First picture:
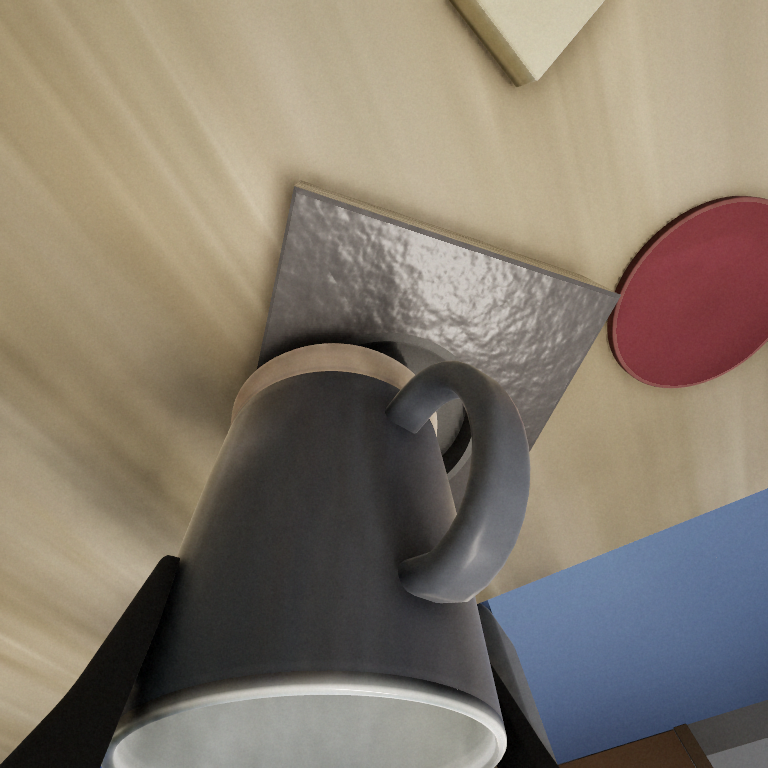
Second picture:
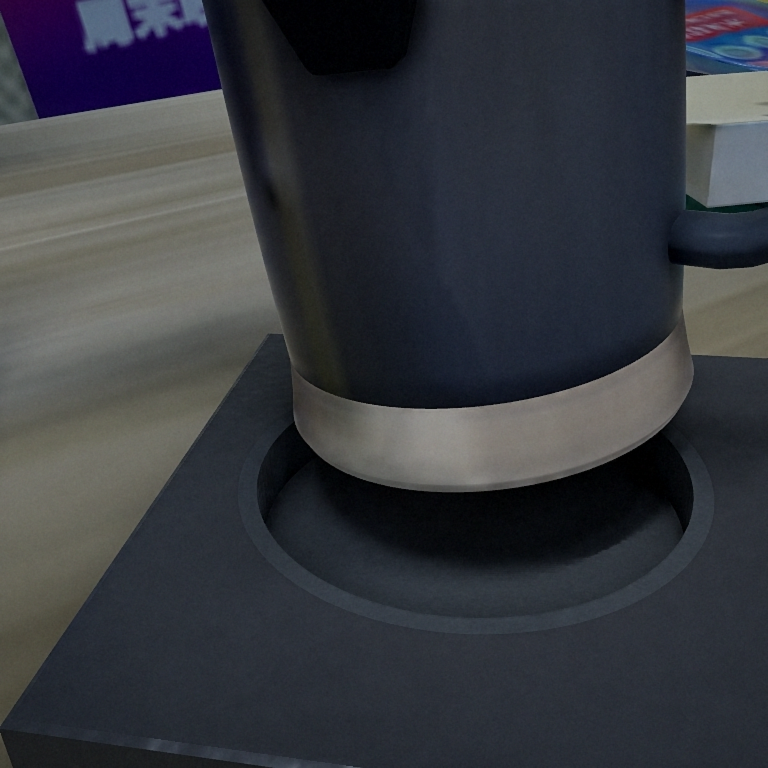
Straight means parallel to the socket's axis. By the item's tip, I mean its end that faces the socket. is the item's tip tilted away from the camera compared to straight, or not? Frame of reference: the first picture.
no
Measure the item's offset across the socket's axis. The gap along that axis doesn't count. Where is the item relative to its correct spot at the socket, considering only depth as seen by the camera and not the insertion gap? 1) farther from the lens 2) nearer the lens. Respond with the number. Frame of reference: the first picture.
2
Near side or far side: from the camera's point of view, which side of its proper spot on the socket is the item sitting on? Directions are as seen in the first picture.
Near side
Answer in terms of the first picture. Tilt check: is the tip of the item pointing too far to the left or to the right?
right
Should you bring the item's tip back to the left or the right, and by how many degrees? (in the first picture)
The left, 3.8°
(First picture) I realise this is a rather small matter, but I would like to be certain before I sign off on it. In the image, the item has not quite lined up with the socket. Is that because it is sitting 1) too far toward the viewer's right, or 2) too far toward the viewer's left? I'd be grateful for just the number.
2
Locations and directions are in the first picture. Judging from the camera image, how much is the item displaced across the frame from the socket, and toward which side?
18.5 mm toward the left
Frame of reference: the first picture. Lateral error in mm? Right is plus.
-18.5 mm
